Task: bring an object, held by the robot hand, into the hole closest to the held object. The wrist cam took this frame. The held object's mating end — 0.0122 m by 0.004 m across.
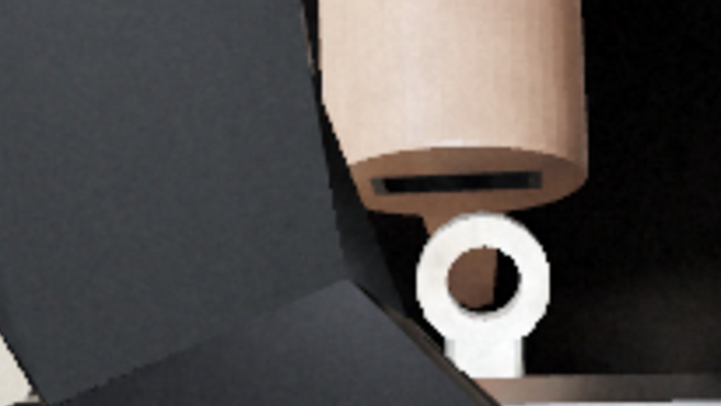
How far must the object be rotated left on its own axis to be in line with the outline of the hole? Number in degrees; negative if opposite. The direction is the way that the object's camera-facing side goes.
2

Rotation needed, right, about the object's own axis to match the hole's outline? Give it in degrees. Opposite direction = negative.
-2

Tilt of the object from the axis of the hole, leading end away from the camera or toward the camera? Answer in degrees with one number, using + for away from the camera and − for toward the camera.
-21

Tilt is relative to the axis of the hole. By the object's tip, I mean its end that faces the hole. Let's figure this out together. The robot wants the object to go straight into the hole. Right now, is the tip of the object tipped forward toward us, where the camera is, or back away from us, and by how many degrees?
Forward toward us, 21 degrees.
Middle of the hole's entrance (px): [456, 183]
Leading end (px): [482, 214]
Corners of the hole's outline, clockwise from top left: [381, 178], [529, 172], [529, 188], [386, 193]
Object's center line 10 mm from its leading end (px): [484, 320]
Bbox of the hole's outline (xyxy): [381, 172, 529, 193]
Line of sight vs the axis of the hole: 75 degrees
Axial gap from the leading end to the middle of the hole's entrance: 4 mm
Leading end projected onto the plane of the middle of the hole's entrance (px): [480, 171]
